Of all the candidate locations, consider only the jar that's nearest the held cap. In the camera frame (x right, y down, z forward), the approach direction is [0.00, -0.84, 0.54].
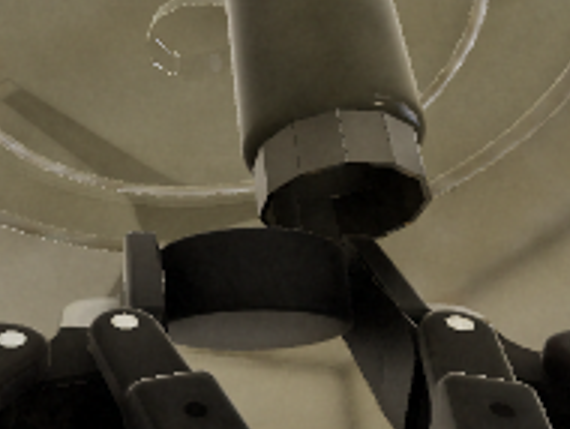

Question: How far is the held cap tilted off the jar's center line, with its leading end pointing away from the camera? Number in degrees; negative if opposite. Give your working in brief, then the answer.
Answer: If it were straight, the held cap would be seen about 63° from end-on
It's seen about 72° from end-on
Its rear end leans 72 - 63 = 9° away from the camera, so its leading end points toward the camera
Answer: -9
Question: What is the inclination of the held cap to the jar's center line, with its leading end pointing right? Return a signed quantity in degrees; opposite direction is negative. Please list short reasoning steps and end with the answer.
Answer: Leading end at x=246, y=257
10 mm back along its center line: x=248, y=300
If it were straight, that would be at x=250, y=298
The difference has a component of 2.3 px left
At about 4.62 px/mm, that's 2.3 / 4.62 = 0.5 mm
Its rear end leans asin(0.5 / 10) = 3° that way, so its leading end points right
Answer: 3
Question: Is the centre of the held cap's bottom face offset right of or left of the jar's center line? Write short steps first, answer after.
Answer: Leading end at x=246, y=257, jar at x=343, y=208
Gap along the axis ≈ 8.2 mm
Pushed straight on, it lands at x=243, y=225
Its miss has a component of 102.2 px left
Scale that way ≈ 4.52 px/mm
Offset = 102.2 / 4.52 = 22.6 mm
Answer: Left
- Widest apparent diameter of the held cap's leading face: 194 px
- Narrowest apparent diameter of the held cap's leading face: 59 px
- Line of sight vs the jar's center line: 60 deg
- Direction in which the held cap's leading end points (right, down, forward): [0.01, -0.92, 0.40]
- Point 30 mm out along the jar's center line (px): x=368, y=336
